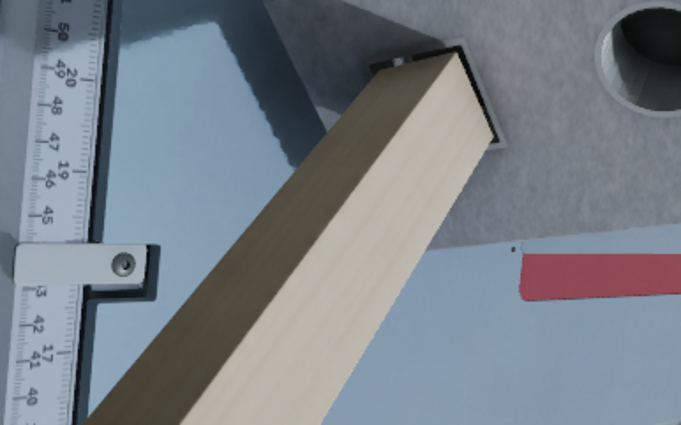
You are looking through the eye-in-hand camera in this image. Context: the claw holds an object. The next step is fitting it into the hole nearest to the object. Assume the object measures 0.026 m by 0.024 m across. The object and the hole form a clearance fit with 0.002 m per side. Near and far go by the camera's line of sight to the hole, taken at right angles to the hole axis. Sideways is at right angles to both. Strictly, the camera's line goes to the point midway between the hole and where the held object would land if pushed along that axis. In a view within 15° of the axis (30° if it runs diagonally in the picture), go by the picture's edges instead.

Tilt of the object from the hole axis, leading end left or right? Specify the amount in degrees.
Right, 2.0 degrees

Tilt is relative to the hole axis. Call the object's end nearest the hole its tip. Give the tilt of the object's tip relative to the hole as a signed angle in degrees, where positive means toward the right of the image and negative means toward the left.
+2.0°

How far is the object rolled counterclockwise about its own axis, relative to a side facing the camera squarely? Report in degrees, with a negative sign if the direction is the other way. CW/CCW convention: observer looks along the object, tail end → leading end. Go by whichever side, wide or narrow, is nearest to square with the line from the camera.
-35.8

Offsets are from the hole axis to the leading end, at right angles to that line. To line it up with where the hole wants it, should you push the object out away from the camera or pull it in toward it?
Push out

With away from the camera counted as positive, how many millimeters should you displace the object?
2.1 mm

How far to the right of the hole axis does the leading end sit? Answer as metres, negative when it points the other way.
0.0004

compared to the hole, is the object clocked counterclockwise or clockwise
counterclockwise

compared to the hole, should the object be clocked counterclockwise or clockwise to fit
clockwise
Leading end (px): (436, 103)
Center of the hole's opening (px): (434, 103)
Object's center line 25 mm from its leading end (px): (400, 153)
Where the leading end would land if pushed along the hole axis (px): (439, 99)
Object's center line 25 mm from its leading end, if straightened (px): (403, 155)
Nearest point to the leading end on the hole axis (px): (431, 107)
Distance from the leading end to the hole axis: 0.0021 m
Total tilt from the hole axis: 2.0 degrees
